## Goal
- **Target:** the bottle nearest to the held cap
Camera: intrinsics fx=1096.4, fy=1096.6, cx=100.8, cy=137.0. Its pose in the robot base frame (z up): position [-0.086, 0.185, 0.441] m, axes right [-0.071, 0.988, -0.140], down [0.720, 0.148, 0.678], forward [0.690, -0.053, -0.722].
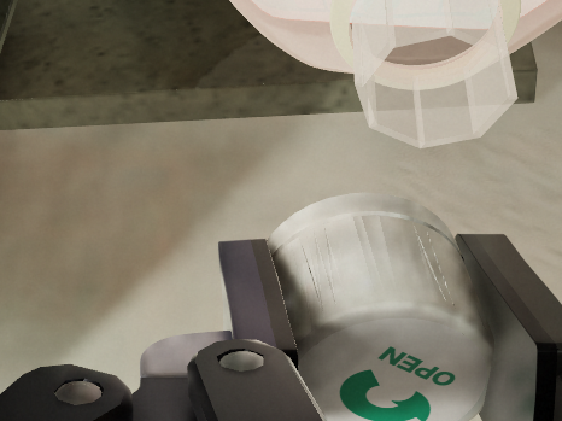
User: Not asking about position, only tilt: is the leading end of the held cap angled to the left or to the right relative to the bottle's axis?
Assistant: left

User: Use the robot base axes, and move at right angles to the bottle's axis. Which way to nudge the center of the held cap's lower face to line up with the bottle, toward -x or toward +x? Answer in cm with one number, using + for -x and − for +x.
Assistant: 1.6

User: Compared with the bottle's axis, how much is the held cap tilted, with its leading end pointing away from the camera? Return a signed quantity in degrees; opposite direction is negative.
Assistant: 6

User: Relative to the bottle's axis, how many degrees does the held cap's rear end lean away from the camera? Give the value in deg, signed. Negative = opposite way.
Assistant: -6

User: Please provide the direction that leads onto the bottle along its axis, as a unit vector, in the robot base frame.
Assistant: [0.00, 0.00, -1.00]

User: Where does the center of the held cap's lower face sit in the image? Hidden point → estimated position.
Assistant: (353, 270)

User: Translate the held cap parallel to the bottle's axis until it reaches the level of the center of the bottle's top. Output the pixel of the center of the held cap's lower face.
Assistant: (349, 153)

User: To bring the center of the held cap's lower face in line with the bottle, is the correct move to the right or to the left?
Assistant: right

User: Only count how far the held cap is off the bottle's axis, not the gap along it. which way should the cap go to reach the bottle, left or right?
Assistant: right

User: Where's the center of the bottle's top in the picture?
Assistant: (436, 91)

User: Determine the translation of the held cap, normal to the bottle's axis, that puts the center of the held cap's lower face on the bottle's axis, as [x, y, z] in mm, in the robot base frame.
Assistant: [-16.1, 10.2, 0.0]

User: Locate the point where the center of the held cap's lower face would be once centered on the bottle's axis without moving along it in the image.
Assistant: (450, 209)

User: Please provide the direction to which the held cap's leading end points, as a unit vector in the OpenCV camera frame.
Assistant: [0.02, -0.58, 0.81]

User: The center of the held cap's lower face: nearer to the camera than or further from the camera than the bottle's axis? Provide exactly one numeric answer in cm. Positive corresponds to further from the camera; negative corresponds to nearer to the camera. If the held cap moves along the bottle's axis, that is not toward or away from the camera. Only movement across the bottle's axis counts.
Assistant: 1.2

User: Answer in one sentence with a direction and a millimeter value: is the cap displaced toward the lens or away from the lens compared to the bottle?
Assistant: It is displaced 12 mm away from the lens.

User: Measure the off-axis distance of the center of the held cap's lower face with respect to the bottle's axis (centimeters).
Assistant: 1.9 cm
